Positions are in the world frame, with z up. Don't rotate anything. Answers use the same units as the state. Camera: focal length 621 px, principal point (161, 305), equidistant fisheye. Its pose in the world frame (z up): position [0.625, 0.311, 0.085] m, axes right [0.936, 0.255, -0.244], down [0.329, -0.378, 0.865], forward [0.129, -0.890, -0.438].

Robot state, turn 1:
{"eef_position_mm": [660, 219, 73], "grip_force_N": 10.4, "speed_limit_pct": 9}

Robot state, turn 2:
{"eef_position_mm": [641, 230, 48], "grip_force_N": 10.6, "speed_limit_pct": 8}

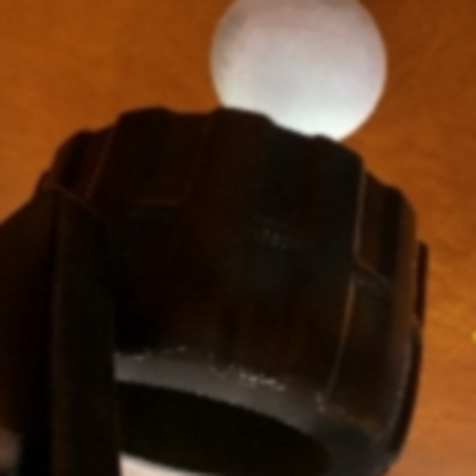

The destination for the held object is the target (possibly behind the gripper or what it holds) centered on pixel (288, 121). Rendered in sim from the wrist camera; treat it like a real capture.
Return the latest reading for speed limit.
8%
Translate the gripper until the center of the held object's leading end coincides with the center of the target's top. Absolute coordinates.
[648, 227, 14]
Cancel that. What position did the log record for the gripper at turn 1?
[660, 219, 73]
